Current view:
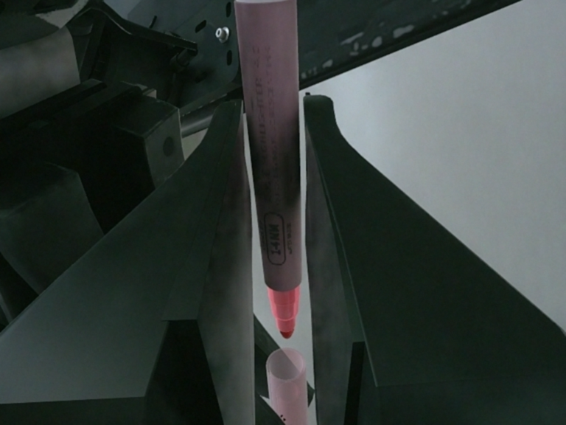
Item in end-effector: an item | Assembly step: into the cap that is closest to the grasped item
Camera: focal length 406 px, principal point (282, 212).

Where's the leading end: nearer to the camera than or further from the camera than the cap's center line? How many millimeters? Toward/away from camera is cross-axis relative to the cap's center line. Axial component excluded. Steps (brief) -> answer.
Leading end at (286, 337), cap at (286, 364)
Gap along the axis ≈ 2.9 mm
Pushed straight in, it lands at (286, 343)
Its miss has a component of 20.6 px further from the camera
Scale that way ≈ 2.63 px/mm
Offset = 20.6 / 2.63 = 7.8 mm
=> further, 7.8 mm
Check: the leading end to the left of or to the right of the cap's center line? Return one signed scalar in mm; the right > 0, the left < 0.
0.7
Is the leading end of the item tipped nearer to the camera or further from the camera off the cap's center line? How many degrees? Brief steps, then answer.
Leading end at (286, 337)
50 mm back along its center line: (278, 212)
If it were straight, that would be at (278, 214)
The difference has a component of 1.9 px further from the camera
At about 2.21 px/mm, that's 1.9 / 2.21 = 0.9 mm
Its rear end leans asin(0.9 / 50) = 1° that way, so its leading end points nearer to the camera
=> nearer, 1°
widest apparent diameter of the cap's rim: 34 px
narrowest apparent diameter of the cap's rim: 30 px
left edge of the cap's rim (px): (269, 365)
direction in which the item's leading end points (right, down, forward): [0.05, 0.83, 0.56]
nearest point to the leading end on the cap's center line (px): (285, 358)
